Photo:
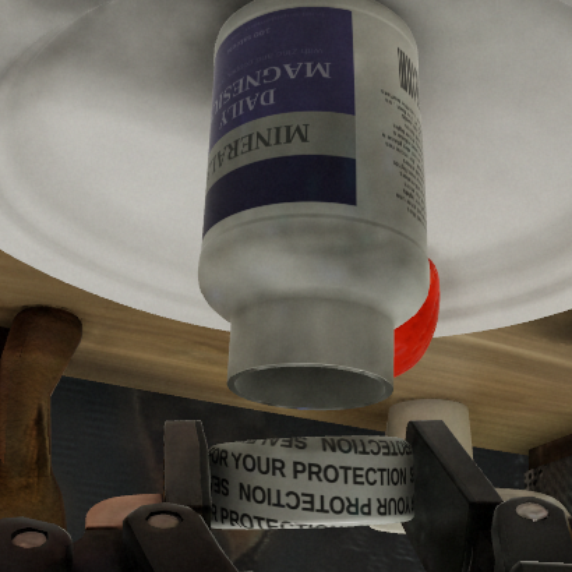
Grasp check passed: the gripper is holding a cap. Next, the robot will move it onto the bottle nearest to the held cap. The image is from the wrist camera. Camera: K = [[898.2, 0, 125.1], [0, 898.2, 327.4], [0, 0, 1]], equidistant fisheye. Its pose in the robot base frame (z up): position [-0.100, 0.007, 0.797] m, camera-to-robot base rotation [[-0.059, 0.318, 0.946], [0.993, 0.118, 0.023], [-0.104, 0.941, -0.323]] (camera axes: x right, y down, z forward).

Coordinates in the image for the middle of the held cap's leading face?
[307, 443]

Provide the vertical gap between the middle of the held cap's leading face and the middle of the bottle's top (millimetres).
10.6

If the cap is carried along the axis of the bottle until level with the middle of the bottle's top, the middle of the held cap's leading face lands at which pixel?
[309, 389]

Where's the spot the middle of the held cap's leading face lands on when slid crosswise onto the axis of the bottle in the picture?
[307, 443]

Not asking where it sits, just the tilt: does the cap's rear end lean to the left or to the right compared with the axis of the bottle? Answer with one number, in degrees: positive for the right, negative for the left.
4.9

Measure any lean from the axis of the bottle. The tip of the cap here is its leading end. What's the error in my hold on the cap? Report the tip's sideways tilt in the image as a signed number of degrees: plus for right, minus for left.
-4.9°

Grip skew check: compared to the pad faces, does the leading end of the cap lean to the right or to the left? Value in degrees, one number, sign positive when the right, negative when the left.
-0.9

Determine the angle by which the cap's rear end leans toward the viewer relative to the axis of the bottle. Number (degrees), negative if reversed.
-8.8

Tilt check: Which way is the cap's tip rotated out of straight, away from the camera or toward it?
The tip is rotated 8.8° toward the camera.

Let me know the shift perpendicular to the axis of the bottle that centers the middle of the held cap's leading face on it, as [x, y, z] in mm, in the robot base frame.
[0.1, 0.1, 0.0]

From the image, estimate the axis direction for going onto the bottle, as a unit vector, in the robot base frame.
[0.00, 0.00, -1.00]

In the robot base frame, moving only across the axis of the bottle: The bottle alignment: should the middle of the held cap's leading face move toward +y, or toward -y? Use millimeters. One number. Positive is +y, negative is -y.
0.1
